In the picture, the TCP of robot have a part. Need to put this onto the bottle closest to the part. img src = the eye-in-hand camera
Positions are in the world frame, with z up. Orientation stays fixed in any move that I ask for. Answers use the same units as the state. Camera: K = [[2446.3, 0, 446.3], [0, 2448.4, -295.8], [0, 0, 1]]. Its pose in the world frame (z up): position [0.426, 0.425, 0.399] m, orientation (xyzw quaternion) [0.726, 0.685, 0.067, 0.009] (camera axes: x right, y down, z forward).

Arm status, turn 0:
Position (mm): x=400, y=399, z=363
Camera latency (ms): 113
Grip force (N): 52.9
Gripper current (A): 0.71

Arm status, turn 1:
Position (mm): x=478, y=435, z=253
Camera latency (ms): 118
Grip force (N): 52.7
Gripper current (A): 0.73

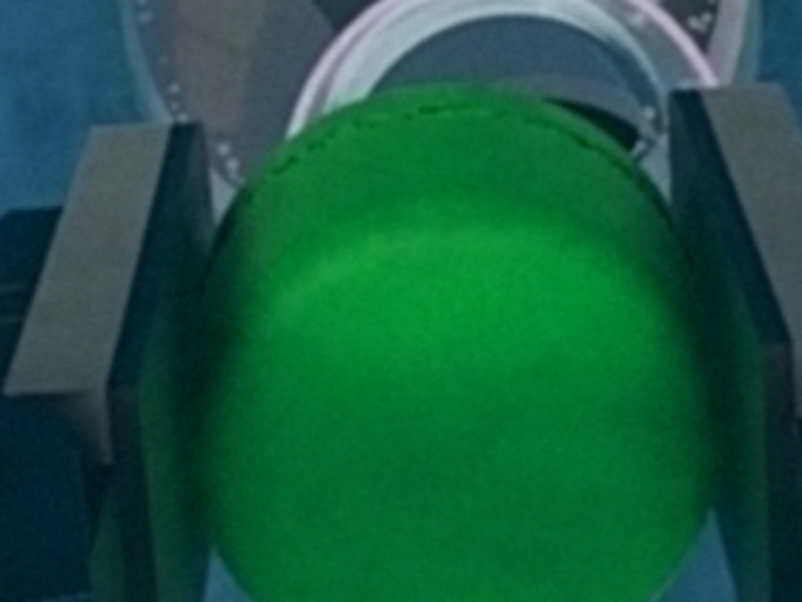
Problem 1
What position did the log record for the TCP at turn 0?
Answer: x=400, y=399, z=363
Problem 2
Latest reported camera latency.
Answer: 118 ms
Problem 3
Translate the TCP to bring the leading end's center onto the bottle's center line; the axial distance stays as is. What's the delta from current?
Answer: x=0, y=7, z=0
